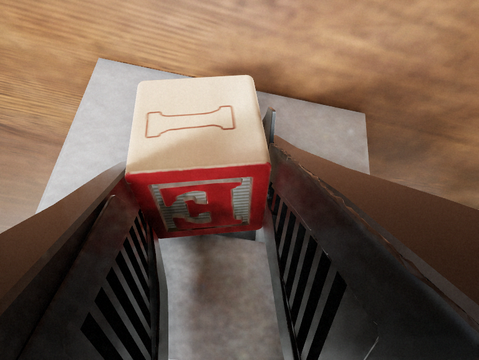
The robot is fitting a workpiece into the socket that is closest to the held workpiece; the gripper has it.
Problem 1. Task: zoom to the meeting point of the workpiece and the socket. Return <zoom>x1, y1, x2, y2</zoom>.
<zoom>80, 90, 340, 350</zoom>
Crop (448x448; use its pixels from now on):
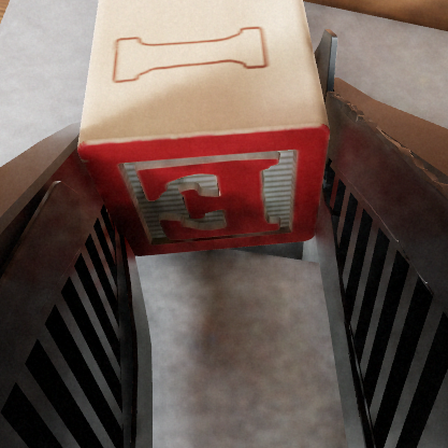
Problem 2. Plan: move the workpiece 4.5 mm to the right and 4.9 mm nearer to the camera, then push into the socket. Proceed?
Not yet. That move goes the wrong way. Swing the workpiece's tail end 11.9° to the right and 10.0° nearer to the camera, pivoting on its leading end. Turn it 11.1° clockwise, as seen from its tail end. Move the workpiece 4.5 mm to the right and 4.9 mm further from the camera. Then guide it straight in.
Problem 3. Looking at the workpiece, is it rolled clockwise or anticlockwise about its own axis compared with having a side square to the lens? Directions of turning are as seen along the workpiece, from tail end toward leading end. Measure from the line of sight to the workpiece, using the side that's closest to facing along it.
clockwise
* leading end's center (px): [219, 173]
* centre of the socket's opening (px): [245, 168]
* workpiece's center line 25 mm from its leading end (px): [205, 72]
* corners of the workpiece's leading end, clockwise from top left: [138, 115], [292, 104], [314, 241], [129, 258]
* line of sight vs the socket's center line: 23.4°
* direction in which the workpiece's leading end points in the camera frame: [-0.01, 0.59, 0.81]
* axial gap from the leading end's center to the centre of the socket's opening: 6.3 mm
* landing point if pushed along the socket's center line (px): [216, 185]
